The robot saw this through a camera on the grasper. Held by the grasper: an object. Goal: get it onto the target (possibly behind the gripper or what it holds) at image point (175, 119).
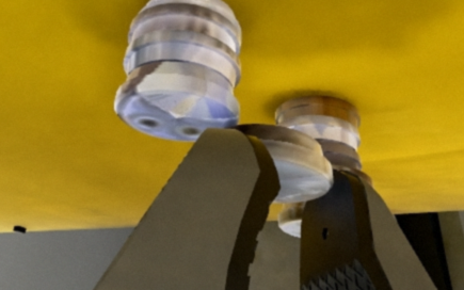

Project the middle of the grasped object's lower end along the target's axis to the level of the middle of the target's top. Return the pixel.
(262, 136)

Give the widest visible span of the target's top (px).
127 px

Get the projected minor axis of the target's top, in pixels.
53 px

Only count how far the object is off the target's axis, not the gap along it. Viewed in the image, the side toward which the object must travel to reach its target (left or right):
Left

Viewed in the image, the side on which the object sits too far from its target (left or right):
Right

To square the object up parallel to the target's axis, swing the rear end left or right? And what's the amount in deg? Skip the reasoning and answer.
0 degrees

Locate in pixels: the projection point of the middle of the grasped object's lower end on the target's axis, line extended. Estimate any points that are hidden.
(173, 131)

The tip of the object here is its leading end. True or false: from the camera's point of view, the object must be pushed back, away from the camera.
False

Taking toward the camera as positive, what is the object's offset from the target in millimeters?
-4.3 mm

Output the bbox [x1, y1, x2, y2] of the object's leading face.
[206, 123, 322, 170]

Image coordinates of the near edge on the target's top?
(171, 88)

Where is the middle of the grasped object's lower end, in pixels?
(263, 149)

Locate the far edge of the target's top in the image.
(178, 143)

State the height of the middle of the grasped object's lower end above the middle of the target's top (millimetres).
2.7 mm

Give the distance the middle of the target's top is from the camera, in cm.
8.8 cm

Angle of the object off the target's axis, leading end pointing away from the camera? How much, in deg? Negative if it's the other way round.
1

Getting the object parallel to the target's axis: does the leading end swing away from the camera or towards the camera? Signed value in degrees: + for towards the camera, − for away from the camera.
1
